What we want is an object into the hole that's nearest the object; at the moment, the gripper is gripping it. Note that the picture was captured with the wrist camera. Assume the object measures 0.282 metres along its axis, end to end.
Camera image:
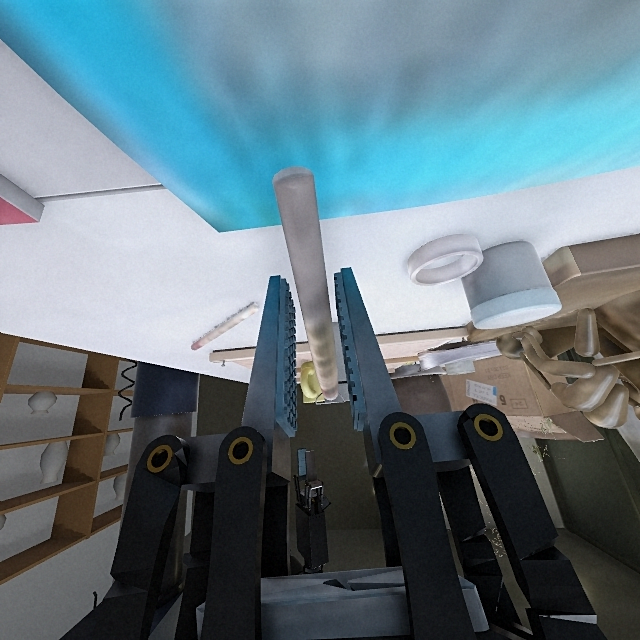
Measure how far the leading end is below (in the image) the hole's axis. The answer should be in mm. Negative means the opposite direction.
+25.2
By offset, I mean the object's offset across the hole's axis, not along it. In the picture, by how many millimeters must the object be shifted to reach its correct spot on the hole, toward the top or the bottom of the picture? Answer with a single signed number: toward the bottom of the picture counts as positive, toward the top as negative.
-25.2 mm
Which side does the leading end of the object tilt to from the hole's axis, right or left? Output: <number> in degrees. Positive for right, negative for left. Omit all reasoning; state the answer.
+3
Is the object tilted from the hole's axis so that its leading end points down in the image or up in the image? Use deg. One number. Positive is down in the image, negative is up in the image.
+12
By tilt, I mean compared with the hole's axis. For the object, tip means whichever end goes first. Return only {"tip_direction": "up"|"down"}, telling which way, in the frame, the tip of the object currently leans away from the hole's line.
{"tip_direction": "down"}
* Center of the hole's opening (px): [345, 382]
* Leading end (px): [330, 402]
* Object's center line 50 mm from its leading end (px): [328, 392]
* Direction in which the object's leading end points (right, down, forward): [0.08, 0.50, 0.86]
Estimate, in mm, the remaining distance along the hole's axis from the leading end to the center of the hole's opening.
Can't tell exactly when looking along the axis: probably 0 to 18 mm. A look from the side would help.
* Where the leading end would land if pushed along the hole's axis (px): [330, 402]
